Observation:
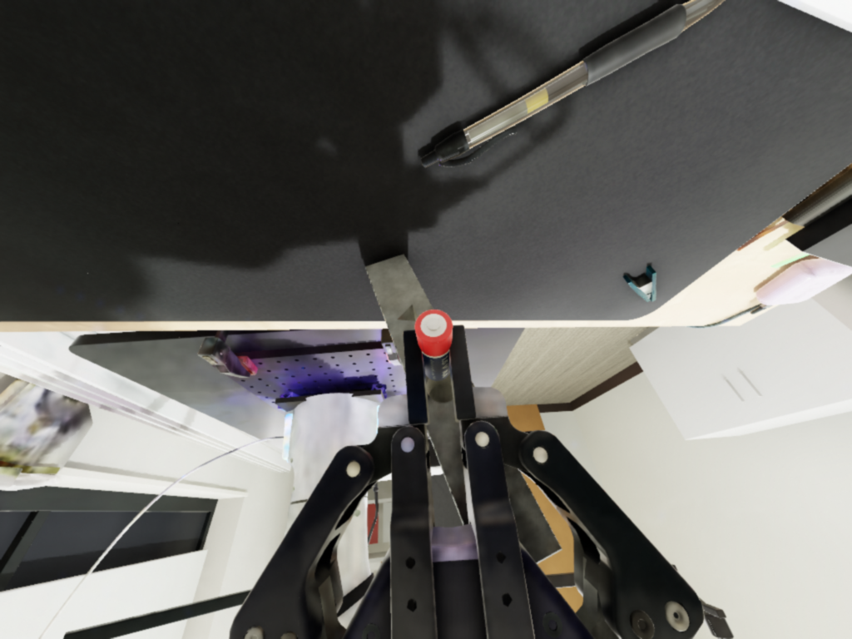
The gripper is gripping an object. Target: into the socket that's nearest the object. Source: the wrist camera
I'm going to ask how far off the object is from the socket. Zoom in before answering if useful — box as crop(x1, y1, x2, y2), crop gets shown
crop(370, 290, 520, 440)
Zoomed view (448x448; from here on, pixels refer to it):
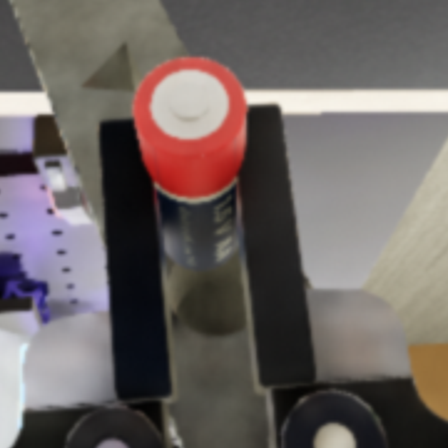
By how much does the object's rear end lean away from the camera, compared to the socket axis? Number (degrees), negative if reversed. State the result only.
-6
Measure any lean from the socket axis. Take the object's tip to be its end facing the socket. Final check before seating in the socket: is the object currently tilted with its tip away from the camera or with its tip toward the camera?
It is tilted with its tip 6° away from the camera.
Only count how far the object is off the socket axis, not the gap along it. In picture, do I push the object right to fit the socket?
Yes
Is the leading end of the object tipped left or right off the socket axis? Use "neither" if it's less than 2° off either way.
neither
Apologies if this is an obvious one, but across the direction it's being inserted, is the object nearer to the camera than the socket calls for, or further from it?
further
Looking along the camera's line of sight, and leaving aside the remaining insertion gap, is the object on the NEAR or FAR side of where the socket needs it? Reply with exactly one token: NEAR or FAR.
FAR
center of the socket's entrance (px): [216, 287]
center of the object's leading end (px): [200, 233]
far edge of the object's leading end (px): [197, 196]
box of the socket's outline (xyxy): [167, 241, 265, 336]
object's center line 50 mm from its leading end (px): [189, 102]
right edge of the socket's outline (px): [265, 283]
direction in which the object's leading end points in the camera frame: [0.06, 0.48, 0.87]
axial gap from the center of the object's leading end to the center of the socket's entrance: 12.6 mm
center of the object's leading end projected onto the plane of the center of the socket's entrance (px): [203, 261]
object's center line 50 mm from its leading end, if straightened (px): [182, 65]
